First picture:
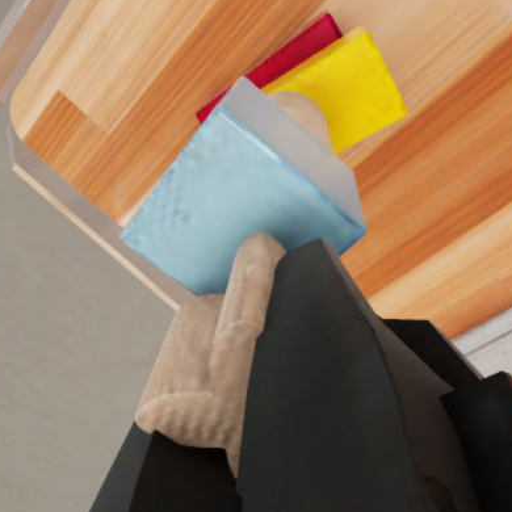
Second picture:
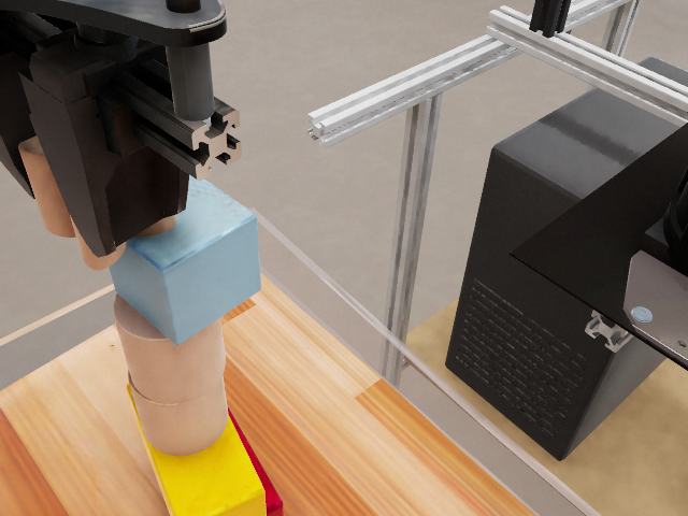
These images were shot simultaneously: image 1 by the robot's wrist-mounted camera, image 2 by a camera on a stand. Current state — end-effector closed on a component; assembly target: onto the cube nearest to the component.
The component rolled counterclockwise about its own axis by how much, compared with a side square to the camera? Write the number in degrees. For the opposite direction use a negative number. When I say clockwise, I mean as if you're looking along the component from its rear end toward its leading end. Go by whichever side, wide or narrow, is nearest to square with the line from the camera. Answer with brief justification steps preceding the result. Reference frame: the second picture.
Across its leading end, its midline runs from (66, 248) to (152, 199)
Square to the camera, that would run from (57, 234) to (162, 212)
So it's rolled about 27° counterclockwise
So: +27

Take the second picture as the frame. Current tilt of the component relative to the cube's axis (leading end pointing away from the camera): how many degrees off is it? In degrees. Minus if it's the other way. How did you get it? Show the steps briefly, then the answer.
If it were straight, the component would be seen about 50° from end-on
It's seen about 50° from end-on
Its rear end leans 50 - 50 = 0°
So: 0

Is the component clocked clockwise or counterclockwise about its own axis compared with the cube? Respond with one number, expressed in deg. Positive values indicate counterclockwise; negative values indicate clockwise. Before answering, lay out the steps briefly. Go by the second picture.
Across its leading end, its midline runs from (66, 248) to (152, 199)
Matched to the cube, that would run from (64, 247) to (153, 200)
So it's rolled about 2° counterclockwise
So: +2

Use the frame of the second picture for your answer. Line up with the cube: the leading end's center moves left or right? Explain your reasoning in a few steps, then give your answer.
Leading end at (111, 223), cube at (176, 214)
Gap along the axis ≈ 0.6 mm
Pushed straight on, it lands at (111, 224)
Its miss has a component of 65.4 px left
Scale that way ≈ 4.04 px/mm
Offset = 65.4 / 4.04 = 16.2 mm
So: right
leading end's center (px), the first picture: (267, 316)
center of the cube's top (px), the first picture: (235, 236)
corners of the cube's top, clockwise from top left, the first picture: (217, 103), (371, 233), (250, 339), (113, 238)
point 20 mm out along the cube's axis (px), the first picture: (216, 306)
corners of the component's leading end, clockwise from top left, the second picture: (37, 224), (123, 178), (183, 221), (97, 274)
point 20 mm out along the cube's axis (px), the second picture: (165, 150)
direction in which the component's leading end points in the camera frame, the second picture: [-0.05, 0.71, 0.70]
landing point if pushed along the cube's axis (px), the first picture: (267, 314)

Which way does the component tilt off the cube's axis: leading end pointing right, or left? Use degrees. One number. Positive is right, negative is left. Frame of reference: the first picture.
0
